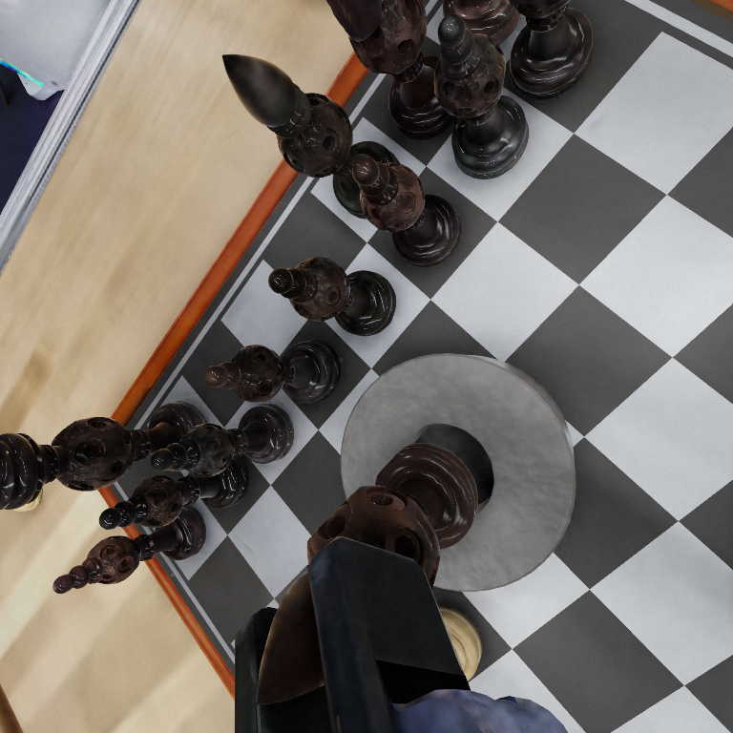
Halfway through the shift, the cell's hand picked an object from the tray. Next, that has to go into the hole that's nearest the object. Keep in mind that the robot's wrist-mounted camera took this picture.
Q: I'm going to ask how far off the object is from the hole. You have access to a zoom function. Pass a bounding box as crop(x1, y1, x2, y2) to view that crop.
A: crop(210, 293, 650, 733)
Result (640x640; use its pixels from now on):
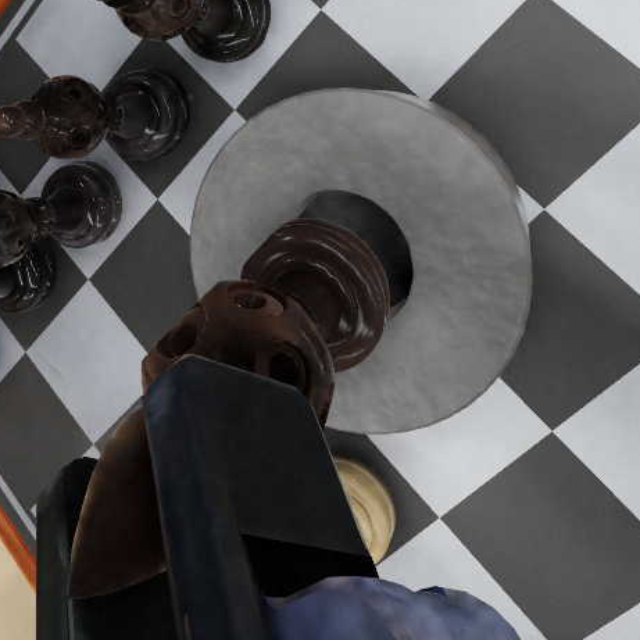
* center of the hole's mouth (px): [342, 260]
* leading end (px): [319, 288]
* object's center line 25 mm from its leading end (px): [287, 329]
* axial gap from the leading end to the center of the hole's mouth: 9.2 mm
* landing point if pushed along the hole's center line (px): [330, 277]

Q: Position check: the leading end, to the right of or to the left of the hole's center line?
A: left

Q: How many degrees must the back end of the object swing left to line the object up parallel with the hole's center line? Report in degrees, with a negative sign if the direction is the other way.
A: 2.2

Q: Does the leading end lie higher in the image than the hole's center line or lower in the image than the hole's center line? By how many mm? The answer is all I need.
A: 4.3 mm lower

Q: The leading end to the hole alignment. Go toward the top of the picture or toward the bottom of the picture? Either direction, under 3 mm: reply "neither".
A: up

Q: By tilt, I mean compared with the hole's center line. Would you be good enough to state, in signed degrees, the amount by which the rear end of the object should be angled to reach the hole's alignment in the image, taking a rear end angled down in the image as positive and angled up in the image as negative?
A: -1.8°
